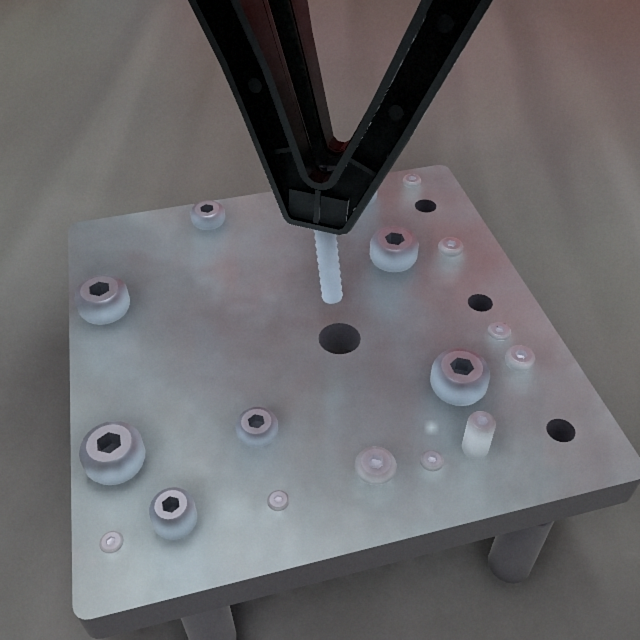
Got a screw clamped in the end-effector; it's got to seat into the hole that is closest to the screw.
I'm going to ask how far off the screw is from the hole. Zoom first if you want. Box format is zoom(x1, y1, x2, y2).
zoom(200, 180, 420, 400)
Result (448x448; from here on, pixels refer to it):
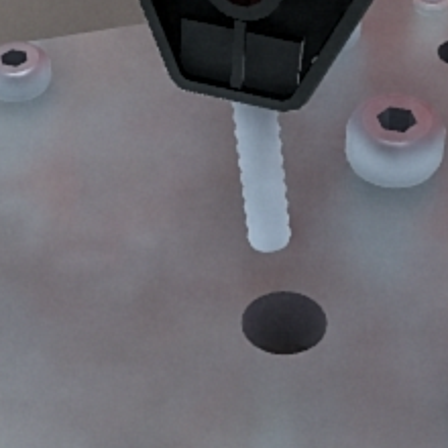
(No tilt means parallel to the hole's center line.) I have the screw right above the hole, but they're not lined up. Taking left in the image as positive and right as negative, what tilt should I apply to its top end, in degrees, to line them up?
-6°
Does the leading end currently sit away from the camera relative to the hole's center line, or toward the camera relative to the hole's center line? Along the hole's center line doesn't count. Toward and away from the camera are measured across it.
away
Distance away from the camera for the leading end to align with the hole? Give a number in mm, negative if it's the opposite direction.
-5
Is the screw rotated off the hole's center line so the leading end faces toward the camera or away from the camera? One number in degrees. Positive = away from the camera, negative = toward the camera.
-11
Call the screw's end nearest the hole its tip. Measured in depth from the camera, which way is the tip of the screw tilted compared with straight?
Toward the camera
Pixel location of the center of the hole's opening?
(284, 322)
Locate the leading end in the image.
(269, 241)
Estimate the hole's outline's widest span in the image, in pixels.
86 px
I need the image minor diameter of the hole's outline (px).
63 px
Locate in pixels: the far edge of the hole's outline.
(284, 291)
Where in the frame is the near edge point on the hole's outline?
(283, 355)
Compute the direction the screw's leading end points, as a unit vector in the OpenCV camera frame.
[0.10, 0.82, 0.57]
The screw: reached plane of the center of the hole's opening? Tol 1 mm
no
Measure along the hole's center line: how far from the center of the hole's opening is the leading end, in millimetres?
8 mm
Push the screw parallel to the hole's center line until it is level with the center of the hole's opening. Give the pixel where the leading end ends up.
(269, 292)
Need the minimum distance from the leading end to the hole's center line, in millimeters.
5 mm
